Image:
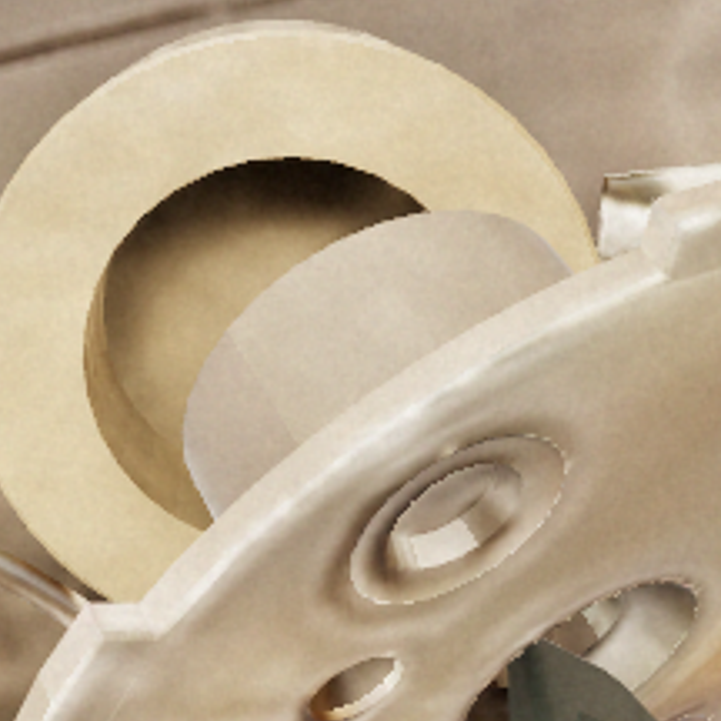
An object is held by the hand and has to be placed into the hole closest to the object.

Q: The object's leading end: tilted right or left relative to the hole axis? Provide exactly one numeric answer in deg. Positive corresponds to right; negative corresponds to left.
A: -17
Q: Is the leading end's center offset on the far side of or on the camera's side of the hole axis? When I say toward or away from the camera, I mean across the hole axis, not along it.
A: Camera's side
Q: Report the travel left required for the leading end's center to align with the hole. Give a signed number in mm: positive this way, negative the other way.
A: 10
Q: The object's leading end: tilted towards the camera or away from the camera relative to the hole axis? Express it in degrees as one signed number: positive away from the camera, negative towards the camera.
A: -34
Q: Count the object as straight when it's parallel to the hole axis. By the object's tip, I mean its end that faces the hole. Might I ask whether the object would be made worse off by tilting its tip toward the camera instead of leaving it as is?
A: Yes
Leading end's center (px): [381, 377]
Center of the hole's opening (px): [288, 361]
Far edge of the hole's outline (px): [330, 544]
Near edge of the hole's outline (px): [243, 161]
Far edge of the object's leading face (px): [368, 507]
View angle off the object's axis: 54 degrees
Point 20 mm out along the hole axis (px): [294, 410]
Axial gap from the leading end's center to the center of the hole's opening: 21 mm
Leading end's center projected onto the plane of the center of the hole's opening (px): [365, 328]
